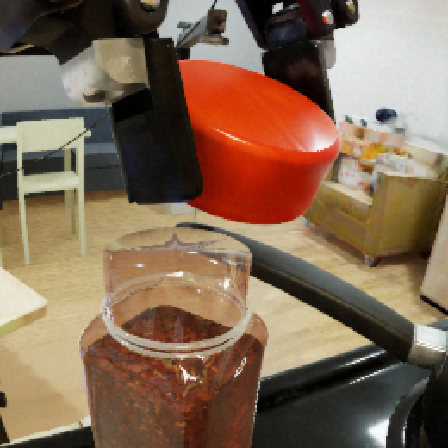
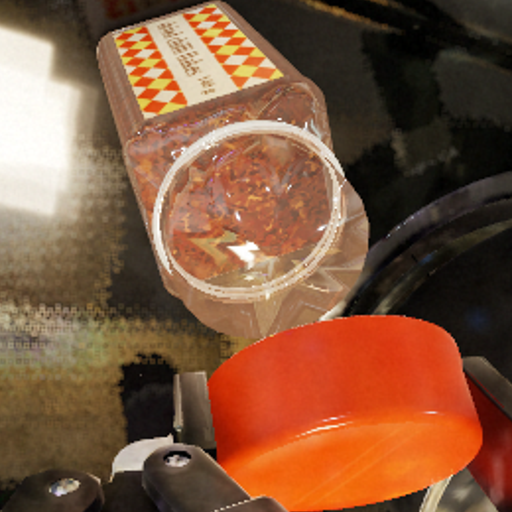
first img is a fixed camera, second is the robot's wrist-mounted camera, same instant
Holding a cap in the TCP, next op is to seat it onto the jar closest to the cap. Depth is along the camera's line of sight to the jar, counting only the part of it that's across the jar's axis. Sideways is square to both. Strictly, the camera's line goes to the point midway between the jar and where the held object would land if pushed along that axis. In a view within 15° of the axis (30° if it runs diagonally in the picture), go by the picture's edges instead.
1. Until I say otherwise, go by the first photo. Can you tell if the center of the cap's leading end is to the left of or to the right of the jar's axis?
right
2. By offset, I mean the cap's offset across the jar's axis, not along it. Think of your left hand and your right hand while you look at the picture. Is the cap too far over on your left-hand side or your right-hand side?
It's too far over on the right-hand side.
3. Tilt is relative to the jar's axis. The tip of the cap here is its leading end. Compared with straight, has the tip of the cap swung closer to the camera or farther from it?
farther
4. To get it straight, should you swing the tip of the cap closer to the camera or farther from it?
closer
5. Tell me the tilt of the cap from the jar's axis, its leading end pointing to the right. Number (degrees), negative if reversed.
-13
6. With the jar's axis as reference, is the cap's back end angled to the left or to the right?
right
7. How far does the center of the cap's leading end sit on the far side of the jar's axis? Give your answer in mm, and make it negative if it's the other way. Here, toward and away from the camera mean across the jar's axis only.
-7
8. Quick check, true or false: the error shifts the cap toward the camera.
True
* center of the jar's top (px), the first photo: (177, 250)
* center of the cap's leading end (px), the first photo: (226, 162)
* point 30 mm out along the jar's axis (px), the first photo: (182, 162)
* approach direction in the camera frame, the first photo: [-0.12, 0.87, 0.47]
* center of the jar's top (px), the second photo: (272, 256)
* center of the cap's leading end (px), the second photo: (328, 380)
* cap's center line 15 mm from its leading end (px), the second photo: (342, 442)
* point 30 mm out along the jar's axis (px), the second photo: (310, 324)
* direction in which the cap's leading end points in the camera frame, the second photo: [-0.10, -0.84, 0.53]
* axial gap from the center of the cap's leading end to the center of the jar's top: 32 mm
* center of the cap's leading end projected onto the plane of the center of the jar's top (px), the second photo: (287, 302)
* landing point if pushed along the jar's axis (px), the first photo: (217, 261)
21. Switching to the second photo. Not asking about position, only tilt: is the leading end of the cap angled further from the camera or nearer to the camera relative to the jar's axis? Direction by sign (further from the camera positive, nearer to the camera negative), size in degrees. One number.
-20
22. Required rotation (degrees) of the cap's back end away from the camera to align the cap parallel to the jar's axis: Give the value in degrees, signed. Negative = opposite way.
-20
